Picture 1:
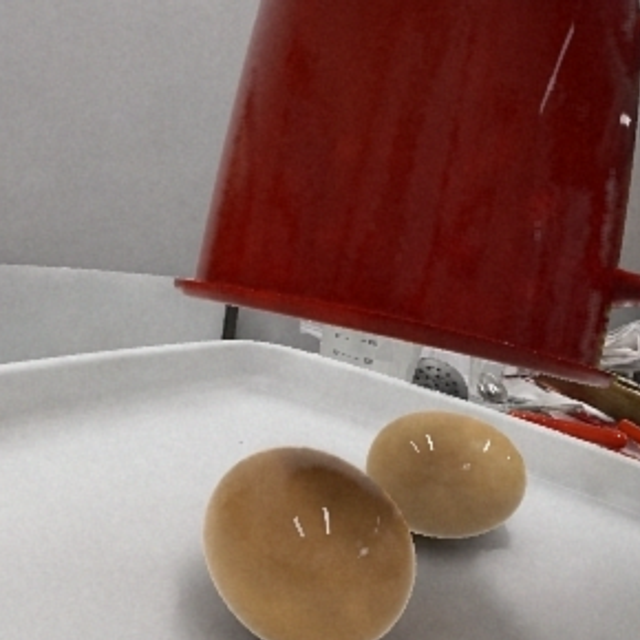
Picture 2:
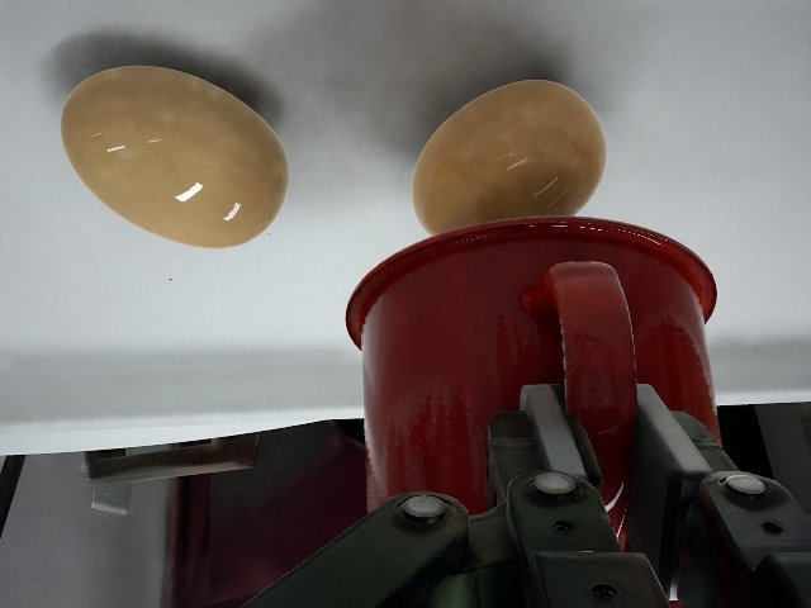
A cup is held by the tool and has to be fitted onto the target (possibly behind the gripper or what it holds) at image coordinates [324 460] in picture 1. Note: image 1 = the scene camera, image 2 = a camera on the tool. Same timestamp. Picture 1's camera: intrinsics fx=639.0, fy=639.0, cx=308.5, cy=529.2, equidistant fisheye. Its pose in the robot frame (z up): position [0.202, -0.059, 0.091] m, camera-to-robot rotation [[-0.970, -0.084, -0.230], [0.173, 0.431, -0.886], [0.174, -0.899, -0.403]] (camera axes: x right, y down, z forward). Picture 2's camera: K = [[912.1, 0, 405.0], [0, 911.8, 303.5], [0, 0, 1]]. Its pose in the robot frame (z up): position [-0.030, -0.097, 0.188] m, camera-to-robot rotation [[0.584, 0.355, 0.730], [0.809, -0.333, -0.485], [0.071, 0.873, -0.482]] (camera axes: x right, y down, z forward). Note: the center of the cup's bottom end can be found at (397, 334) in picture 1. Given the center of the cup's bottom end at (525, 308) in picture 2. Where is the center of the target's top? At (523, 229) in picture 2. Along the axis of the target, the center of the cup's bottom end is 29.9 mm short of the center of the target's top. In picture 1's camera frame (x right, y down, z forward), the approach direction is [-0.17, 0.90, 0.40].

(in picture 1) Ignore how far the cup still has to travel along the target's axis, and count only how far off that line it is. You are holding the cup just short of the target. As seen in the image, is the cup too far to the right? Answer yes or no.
Yes
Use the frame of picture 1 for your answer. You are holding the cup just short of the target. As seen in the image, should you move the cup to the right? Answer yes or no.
No
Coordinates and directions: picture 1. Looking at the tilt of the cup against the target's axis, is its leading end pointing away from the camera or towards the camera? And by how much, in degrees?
3° towards
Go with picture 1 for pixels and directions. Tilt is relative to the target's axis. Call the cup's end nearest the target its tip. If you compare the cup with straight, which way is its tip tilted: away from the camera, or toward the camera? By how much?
Toward the camera, 3 degrees
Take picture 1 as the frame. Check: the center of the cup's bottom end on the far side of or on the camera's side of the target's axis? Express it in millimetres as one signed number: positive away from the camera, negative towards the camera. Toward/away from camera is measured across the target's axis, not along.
1.4
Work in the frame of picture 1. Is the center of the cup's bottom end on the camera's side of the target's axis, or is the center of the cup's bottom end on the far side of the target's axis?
Far side
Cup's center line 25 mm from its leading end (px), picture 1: (420, 218)
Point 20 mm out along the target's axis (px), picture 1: (341, 371)
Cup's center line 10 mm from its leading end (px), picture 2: (528, 344)
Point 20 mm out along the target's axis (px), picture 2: (533, 291)
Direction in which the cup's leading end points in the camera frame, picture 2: [-0.02, -0.89, 0.46]
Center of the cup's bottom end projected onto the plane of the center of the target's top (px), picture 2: (510, 212)
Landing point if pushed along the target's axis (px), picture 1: (368, 468)
